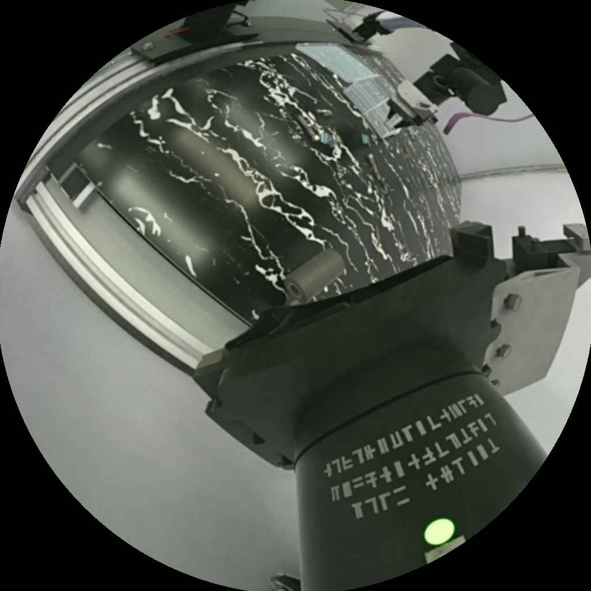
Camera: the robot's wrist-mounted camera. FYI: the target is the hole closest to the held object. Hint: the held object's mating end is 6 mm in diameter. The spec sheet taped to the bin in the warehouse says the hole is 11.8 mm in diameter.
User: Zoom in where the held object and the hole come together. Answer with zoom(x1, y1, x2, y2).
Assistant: zoom(240, 250, 340, 350)
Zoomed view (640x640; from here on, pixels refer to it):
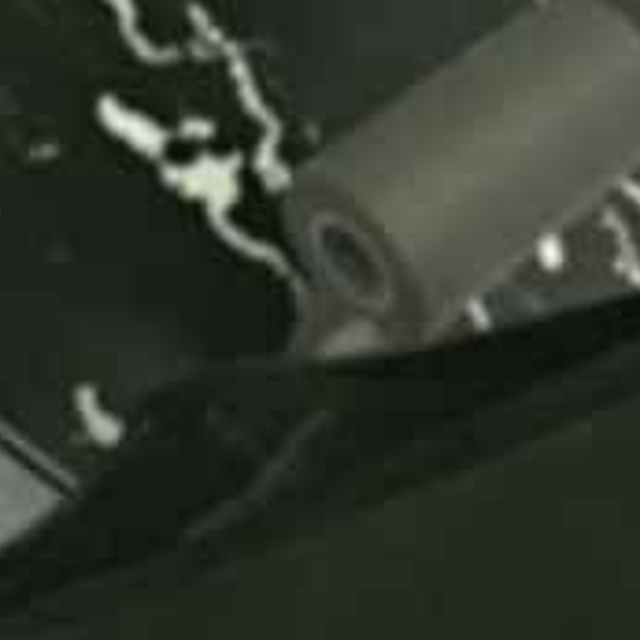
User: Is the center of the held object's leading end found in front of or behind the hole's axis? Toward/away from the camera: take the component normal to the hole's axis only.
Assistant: In front
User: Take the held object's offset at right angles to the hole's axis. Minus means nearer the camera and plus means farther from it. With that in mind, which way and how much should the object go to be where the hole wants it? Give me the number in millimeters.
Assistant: +2 mm
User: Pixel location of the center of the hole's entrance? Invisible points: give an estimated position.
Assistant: [351, 262]
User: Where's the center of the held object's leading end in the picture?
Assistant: [373, 335]
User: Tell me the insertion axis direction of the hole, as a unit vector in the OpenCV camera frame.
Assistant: [0.73, -0.56, 0.40]
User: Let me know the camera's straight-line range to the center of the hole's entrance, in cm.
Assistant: 15.8 cm
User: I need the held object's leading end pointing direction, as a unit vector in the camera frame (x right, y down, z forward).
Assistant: [0.72, -0.57, 0.40]
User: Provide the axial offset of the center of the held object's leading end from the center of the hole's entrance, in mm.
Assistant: 4 mm
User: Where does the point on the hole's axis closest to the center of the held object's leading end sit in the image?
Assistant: [323, 283]
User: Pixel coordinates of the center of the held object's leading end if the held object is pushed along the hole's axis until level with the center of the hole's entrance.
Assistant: [400, 314]
